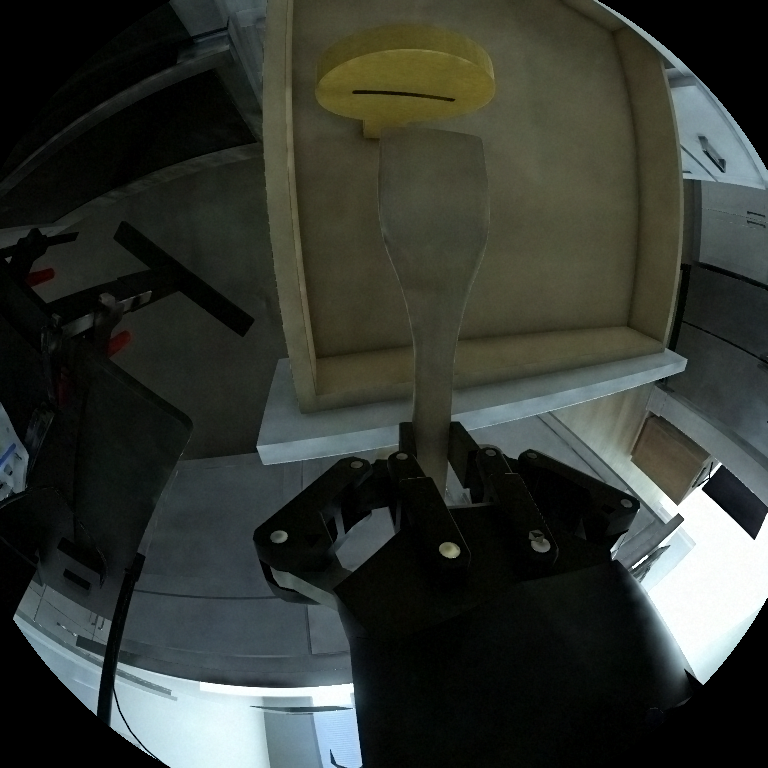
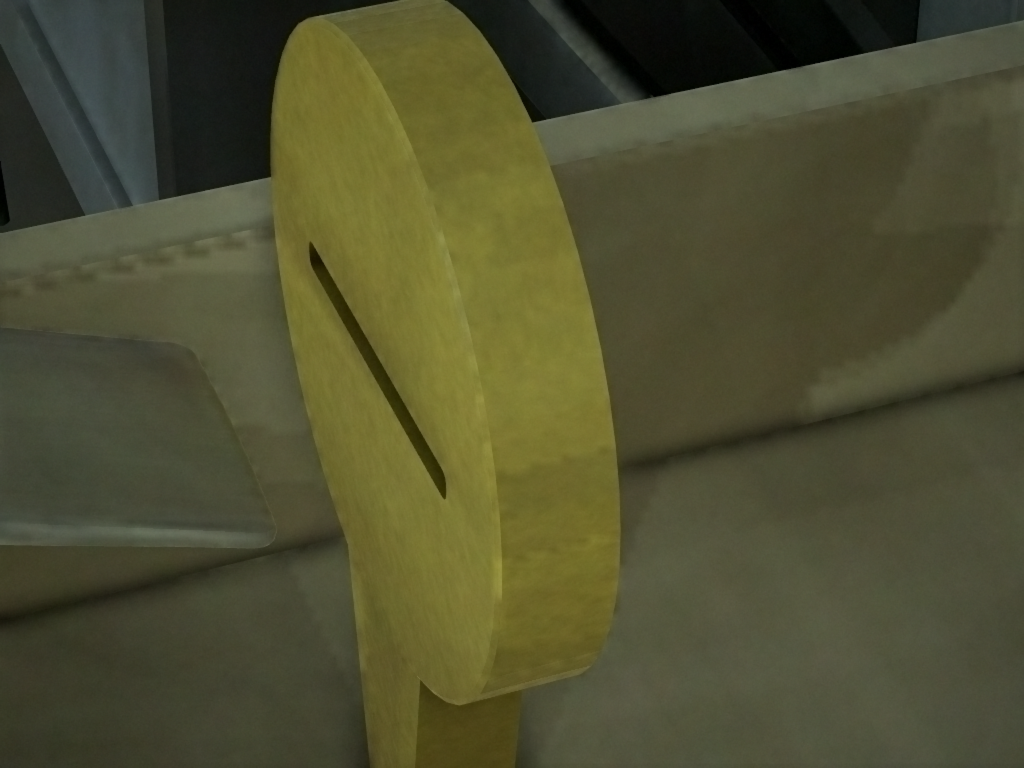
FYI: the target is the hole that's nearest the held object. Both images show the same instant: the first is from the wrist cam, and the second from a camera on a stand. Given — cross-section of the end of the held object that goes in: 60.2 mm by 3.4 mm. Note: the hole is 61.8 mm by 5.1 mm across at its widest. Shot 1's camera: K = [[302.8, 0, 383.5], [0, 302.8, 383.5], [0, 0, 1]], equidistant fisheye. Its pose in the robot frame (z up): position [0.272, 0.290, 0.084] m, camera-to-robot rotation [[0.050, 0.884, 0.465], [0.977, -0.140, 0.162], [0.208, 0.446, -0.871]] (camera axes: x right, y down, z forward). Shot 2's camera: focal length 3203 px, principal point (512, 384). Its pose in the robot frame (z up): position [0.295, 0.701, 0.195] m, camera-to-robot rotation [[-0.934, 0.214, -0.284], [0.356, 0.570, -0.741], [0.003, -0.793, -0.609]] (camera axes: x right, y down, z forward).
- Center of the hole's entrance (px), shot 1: (405, 94)
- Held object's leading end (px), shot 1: (432, 129)
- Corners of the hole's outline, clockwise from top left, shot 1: (352, 90), (456, 99), (453, 101), (351, 93)
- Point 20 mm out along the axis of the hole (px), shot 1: (407, 121)
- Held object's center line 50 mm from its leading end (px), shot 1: (435, 202)
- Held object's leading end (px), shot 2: (238, 441)
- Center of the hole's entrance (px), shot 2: (374, 364)
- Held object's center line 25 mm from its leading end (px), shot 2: (63, 433)
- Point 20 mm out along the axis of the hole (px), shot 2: (243, 393)
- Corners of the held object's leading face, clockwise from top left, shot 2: (200, 348), (284, 523), (280, 543), (197, 366)
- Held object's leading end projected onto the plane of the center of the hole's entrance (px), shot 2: (404, 403)
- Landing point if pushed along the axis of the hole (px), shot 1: (429, 94)

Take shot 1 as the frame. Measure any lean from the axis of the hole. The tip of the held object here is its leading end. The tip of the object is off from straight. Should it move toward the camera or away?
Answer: toward

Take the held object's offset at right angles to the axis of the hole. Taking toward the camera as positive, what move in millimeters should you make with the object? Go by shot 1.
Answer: 2.0 mm

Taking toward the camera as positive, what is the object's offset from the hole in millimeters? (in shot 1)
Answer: -2.0 mm

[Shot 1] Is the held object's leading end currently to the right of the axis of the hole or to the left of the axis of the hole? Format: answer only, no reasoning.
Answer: Right

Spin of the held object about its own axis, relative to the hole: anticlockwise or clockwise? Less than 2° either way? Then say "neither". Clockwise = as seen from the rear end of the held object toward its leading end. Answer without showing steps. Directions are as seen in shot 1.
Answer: Anticlockwise

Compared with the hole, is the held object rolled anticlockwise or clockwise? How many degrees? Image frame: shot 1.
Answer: Anticlockwise, 10°

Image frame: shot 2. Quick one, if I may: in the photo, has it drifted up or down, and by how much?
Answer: Down, 6.4 mm

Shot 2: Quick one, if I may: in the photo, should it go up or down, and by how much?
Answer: Up, 6.4 mm
